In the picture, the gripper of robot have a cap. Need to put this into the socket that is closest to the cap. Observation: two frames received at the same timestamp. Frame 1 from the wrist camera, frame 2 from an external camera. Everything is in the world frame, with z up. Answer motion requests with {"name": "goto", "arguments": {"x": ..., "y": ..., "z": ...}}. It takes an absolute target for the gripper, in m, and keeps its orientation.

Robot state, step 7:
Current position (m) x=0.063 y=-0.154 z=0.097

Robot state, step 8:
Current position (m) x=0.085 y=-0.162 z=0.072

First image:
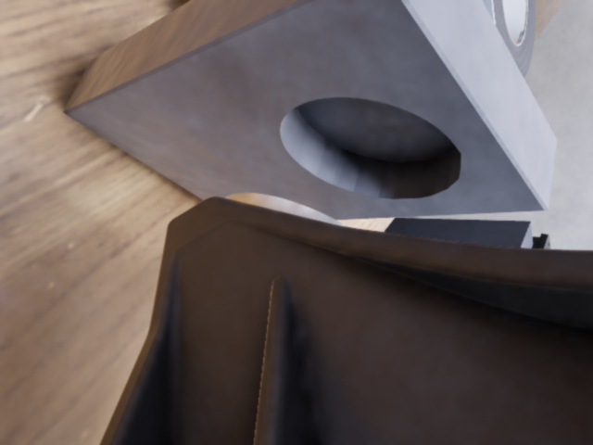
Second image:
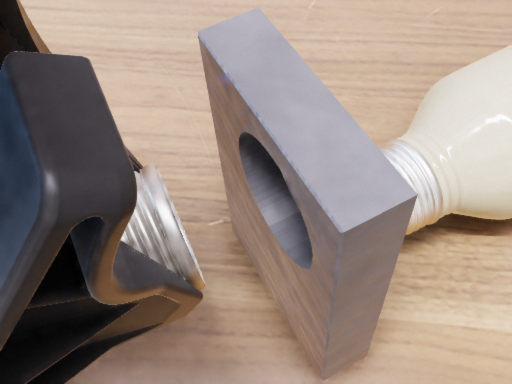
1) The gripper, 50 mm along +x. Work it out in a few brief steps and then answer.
Now at x=0.085 y=-0.162 z=0.072
Move by x=0.050 y=0.000 z=0.000
x: 0.085 + 0.050 = 0.135
y: -0.162 + 0.000 = -0.162
z: 0.072 + 0.000 = 0.072
So: {"name": "goto", "arguments": {"x": 0.135, "y": -0.162, "z": 0.072}}
